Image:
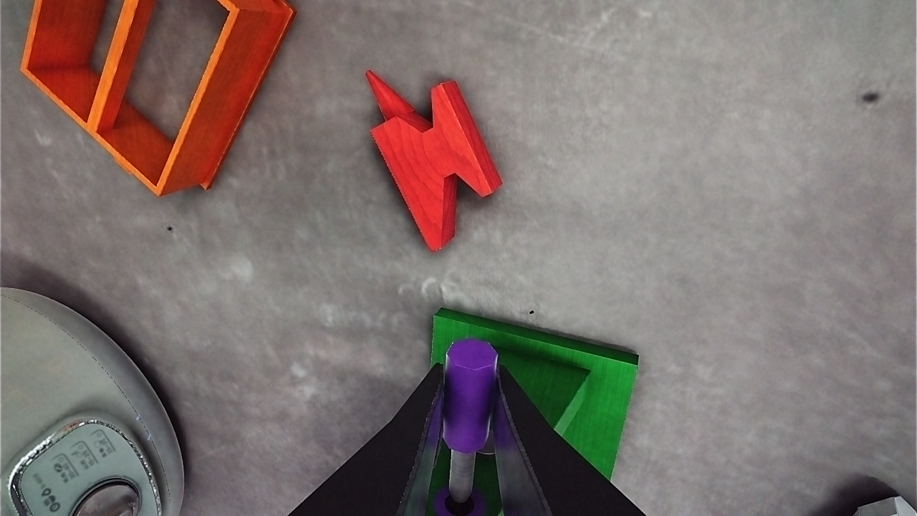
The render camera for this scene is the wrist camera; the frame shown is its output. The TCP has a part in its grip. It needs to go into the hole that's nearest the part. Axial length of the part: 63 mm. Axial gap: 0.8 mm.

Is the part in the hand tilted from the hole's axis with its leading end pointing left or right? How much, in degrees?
0 degrees

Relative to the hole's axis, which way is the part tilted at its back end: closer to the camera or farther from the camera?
Closer

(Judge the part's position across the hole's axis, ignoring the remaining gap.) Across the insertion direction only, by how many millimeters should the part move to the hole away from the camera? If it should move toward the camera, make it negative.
-2.8 mm

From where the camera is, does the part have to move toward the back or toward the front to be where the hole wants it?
front

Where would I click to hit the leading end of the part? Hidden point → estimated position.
[459, 496]

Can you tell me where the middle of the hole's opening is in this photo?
[459, 504]

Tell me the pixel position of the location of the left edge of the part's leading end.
[450, 495]

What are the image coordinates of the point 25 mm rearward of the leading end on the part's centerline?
[464, 445]

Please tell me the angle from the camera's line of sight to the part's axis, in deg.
38

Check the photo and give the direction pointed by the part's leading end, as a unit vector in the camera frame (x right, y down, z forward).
[-0.06, 0.87, 0.48]

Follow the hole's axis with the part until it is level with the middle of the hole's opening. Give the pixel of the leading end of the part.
[459, 497]

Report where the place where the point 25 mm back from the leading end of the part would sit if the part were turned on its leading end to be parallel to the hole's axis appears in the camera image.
[464, 439]
